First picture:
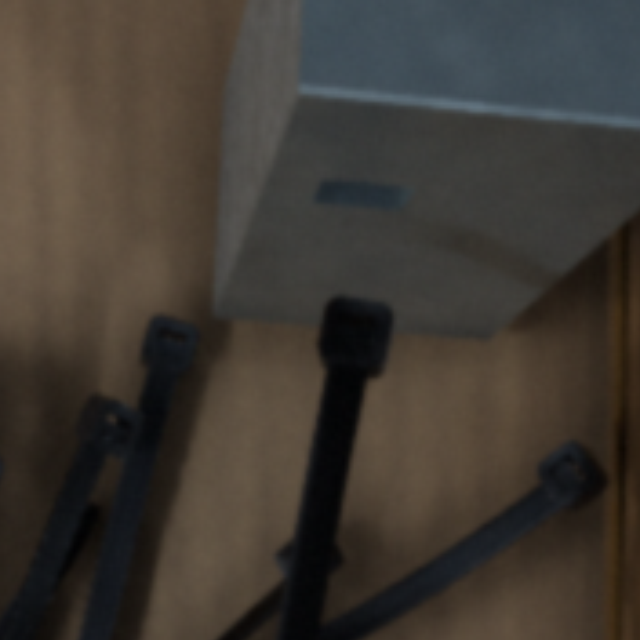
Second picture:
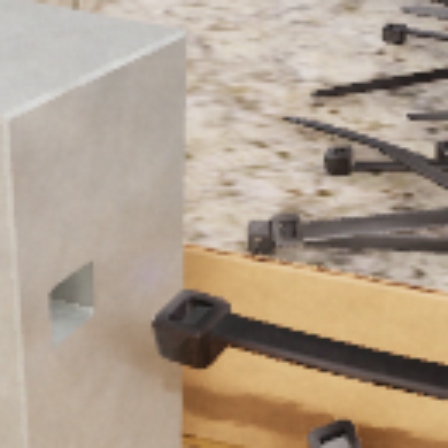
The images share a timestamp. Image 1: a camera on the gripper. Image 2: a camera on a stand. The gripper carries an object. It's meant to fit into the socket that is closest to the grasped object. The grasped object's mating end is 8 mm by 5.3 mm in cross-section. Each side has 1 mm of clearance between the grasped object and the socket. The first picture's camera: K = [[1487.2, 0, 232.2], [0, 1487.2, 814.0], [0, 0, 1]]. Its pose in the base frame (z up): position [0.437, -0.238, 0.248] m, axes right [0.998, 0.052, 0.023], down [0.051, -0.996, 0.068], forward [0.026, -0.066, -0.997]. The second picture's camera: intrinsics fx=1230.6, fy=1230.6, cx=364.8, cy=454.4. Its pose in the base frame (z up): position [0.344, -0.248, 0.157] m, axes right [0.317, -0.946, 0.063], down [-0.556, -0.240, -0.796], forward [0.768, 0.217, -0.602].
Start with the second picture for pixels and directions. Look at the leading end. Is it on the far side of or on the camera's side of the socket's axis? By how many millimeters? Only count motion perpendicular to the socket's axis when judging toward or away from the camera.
Far side, 0.2 mm
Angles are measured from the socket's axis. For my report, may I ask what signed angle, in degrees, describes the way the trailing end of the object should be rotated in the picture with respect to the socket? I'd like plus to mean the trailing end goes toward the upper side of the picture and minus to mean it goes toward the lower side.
-5°
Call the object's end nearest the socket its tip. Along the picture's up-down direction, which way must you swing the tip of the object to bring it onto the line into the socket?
Upward
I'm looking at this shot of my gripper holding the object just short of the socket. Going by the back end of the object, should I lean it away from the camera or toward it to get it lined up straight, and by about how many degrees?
Away from the camera, 4°
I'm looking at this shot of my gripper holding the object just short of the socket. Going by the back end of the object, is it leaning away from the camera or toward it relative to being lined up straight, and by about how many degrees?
Toward the camera, 4°
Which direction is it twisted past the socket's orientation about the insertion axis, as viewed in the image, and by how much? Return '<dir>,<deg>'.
counterclockwise,14
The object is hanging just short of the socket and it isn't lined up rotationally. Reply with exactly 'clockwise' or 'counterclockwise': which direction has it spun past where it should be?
counterclockwise
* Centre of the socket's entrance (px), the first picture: [363, 195]
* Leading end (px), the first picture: [359, 301]
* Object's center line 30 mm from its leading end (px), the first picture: [345, 575]
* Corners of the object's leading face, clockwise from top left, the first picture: [325, 292], [392, 292], [393, 311], [328, 310]
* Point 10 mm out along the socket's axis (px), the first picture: [357, 289]
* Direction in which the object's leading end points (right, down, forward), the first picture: [0.06, -1.00, 0.05]
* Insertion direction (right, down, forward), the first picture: [0.05, -1.00, -0.07]
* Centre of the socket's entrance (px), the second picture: [72, 303]
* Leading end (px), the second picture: [163, 322]
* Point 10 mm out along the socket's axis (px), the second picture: [151, 322]
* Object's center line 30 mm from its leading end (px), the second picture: [417, 355]
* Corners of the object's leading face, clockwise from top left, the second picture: [171, 285], [180, 321], [154, 359], [144, 324]
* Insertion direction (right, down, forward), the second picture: [-0.95, -0.24, 0.22]
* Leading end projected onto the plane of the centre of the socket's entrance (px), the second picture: [73, 301]
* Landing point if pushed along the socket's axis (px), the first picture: [365, 195]
